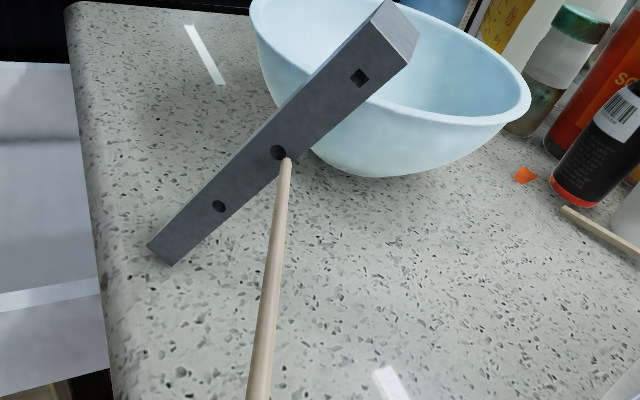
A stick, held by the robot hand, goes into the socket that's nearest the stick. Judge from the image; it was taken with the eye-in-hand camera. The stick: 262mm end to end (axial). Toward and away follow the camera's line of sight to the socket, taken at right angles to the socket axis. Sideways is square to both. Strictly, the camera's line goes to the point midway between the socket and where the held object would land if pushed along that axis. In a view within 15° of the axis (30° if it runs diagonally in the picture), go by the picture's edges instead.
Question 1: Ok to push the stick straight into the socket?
Not yet. Swing the stick's rear end 21° left and 11° to the near side, pivoting on its leading end. Move the stick 3.6 mm left and 3.6 mm to the far side. Then push it straight in.
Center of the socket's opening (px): (278, 152)
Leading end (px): (286, 158)
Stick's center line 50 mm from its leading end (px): (269, 303)
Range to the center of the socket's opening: 15.1 cm
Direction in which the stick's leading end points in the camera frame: [0.05, -0.84, 0.55]
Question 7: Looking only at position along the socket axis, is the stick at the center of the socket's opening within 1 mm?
No
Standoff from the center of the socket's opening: 4.7 mm
